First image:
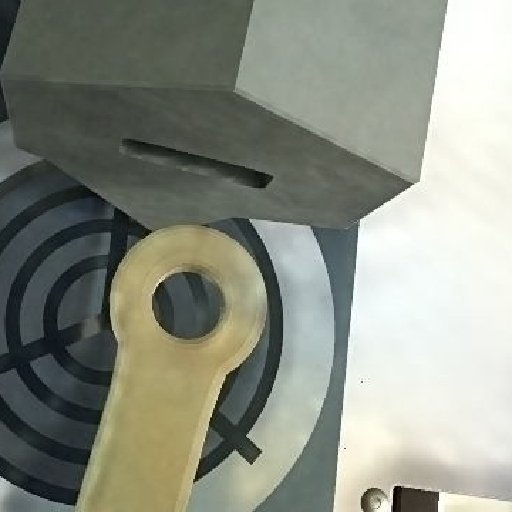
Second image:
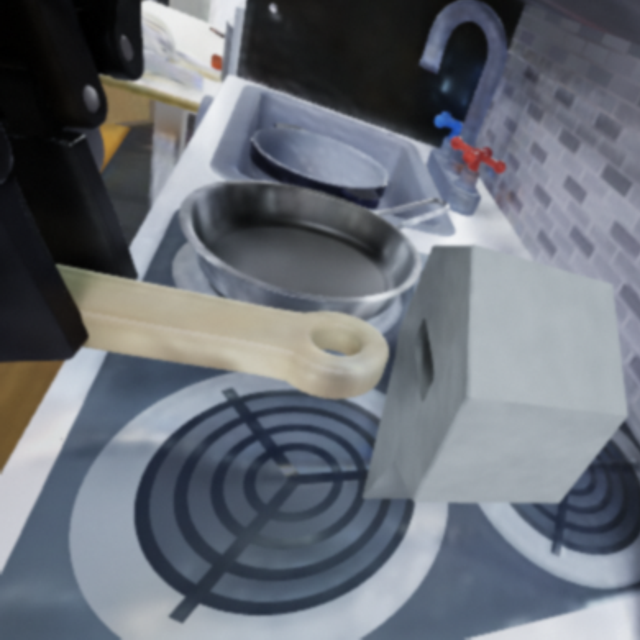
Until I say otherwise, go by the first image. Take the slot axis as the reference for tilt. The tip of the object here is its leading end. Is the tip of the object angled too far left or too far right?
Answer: Too far right
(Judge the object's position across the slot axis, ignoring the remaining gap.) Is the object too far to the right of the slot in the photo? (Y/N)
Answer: Y
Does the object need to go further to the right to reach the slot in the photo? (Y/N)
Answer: N
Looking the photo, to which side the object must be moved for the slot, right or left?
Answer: Left
